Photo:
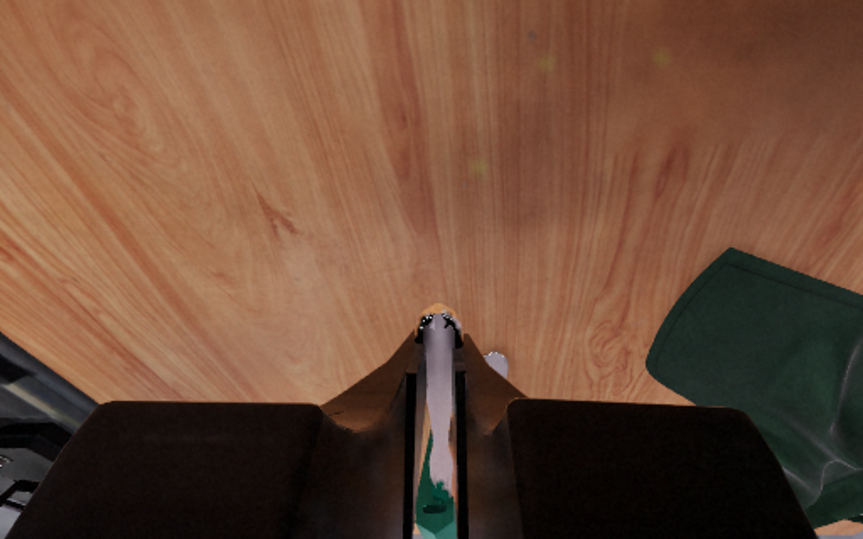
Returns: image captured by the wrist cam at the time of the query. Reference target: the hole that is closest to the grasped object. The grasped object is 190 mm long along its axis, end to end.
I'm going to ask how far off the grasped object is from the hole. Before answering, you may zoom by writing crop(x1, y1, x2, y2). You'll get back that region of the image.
crop(350, 369, 520, 539)
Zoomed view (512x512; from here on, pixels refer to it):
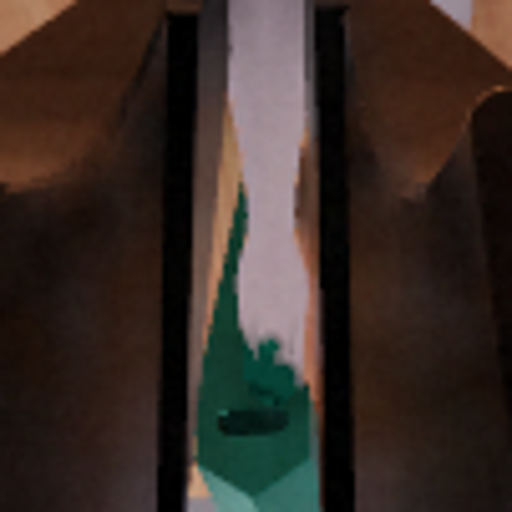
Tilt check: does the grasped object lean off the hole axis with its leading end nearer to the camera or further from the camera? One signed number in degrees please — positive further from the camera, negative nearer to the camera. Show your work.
Leading end at [274, 404]
50 mm back along its center line: [274, 321]
If it were straight, that would be at [247, 311]
The difference has a component of 18.9 px nearer to the camera
At about 5.87 px/mm, that's 18.9 / 5.87 = 3.2 mm
Its back end leans asin(3.2 / 50) = 4° that way, so its leading end points further from the camera
Answer: +4
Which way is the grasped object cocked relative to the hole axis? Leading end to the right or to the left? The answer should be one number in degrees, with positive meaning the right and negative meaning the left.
-4
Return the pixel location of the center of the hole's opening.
[252, 421]
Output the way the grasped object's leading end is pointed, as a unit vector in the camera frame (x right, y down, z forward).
[0.02, 0.70, 0.71]
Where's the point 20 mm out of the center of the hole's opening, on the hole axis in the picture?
[241, 389]
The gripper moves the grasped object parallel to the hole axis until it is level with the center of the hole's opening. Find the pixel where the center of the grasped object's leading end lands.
[276, 409]
